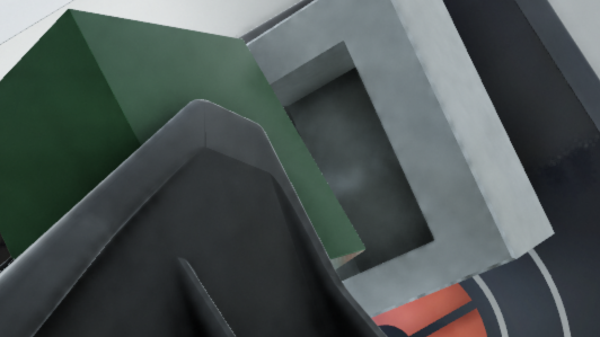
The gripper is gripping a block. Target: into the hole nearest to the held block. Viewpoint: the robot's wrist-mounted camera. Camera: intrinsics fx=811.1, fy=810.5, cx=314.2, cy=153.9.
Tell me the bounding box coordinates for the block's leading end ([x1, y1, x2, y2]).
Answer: [140, 38, 366, 330]

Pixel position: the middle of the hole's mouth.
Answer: (327, 169)

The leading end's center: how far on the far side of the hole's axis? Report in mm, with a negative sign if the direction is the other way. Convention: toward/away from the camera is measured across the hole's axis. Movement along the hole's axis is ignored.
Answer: 0.5

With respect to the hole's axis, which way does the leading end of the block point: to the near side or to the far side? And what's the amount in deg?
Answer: 1.2° to the near side

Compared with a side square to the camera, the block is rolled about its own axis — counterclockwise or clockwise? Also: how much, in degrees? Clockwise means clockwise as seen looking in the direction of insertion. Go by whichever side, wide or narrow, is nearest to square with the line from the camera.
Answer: 27.8° counterclockwise

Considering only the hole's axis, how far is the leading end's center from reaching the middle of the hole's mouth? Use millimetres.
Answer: 28.2 mm

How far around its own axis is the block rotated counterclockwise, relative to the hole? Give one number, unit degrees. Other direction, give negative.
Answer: 8.6

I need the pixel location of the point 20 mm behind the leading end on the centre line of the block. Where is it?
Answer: (161, 193)

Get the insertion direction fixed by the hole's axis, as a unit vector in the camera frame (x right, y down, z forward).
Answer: [0.47, -0.06, 0.88]

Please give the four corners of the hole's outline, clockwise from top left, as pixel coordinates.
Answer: (232, 106), (343, 40), (434, 240), (312, 293)

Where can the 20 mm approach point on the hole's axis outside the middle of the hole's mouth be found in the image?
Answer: (273, 178)

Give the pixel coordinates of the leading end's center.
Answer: (244, 185)

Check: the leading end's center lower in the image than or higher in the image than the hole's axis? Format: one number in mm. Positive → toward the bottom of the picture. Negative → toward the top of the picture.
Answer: 0.4

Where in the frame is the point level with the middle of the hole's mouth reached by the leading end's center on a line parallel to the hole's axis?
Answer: (325, 171)

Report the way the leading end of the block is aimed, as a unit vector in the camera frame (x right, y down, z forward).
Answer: [0.49, -0.02, 0.87]

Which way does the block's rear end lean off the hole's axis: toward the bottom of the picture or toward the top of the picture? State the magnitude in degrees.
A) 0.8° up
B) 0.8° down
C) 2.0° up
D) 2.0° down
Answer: C

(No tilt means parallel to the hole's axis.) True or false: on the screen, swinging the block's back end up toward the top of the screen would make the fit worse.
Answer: True

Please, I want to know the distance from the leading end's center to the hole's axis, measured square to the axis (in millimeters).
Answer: 0.6
